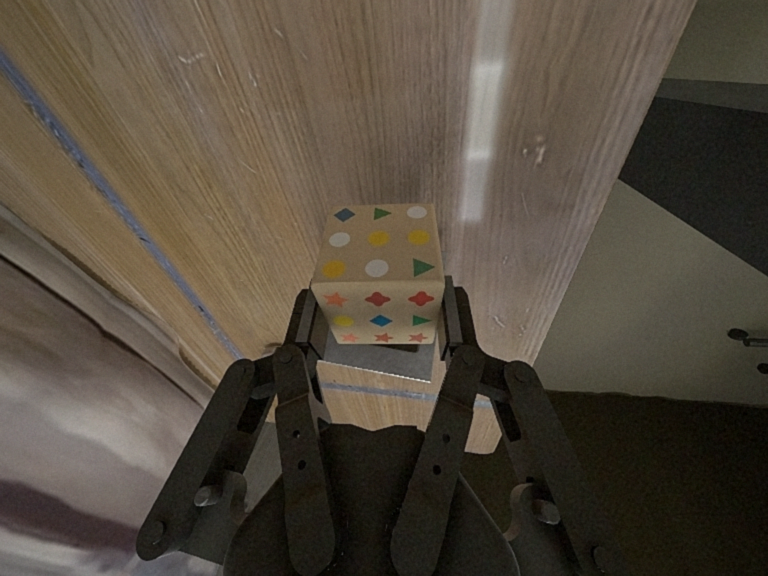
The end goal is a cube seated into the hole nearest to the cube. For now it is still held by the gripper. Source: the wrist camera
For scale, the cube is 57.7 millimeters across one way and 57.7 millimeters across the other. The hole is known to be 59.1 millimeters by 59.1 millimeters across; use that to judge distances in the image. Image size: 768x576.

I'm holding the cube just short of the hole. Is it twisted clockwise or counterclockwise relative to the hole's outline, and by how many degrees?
Counterclockwise, 10 degrees.
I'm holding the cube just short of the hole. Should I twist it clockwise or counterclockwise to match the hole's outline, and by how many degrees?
Clockwise, 10 degrees.
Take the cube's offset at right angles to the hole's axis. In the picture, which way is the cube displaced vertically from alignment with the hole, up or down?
Down
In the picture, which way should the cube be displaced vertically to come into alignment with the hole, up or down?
Up
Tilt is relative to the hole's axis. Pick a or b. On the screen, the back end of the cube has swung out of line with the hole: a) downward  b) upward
b
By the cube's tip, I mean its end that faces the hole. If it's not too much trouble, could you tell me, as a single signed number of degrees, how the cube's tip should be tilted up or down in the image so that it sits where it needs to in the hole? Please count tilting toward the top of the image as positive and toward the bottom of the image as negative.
+23°
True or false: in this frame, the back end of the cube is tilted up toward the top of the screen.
True
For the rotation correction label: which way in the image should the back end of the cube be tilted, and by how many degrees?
Right, 3°
